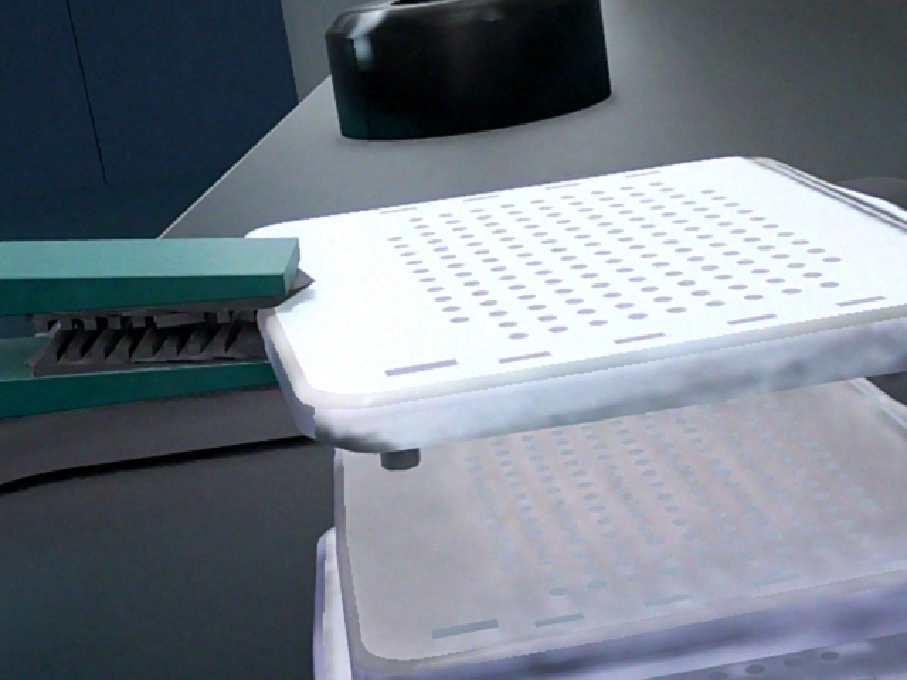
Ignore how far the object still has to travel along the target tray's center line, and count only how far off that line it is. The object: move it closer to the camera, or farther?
Farther

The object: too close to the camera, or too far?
Too close

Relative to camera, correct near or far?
Far

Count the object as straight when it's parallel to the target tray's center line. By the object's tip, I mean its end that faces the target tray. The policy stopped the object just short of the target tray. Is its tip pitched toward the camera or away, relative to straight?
Its tip is pitched away from the camera.

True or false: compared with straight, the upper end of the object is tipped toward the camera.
True

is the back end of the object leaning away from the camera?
no

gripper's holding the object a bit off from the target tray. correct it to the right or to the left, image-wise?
to the right

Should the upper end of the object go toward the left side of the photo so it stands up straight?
Yes

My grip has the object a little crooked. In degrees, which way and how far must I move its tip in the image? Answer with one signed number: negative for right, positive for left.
-3°
